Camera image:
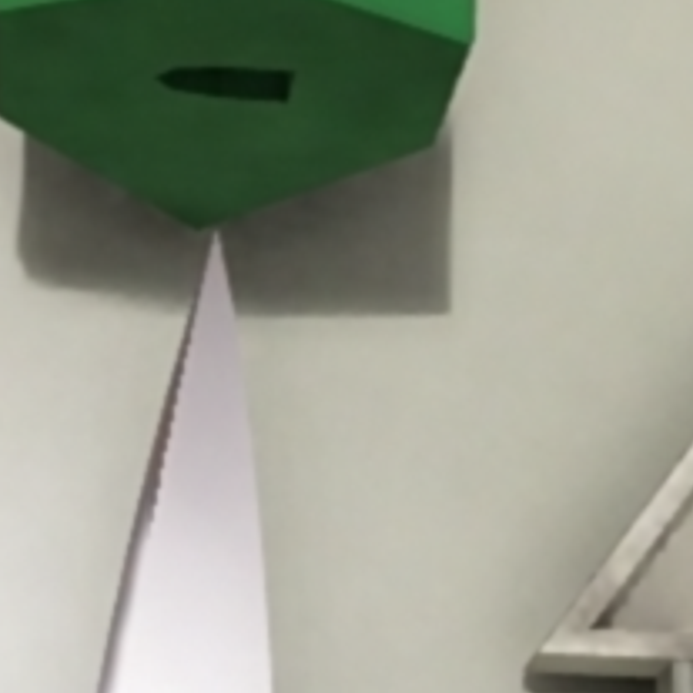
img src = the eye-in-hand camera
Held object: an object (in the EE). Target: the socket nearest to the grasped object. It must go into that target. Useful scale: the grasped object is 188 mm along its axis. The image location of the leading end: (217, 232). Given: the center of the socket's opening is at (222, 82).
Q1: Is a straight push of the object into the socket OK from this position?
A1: No. Tilt the object's rear end 4° away from the camera, pivoting on its leading end. Then push it straight in.
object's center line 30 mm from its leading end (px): (186, 620)
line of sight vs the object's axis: 66°
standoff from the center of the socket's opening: 11.8 mm
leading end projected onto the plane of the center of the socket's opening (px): (224, 87)
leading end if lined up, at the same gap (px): (214, 227)
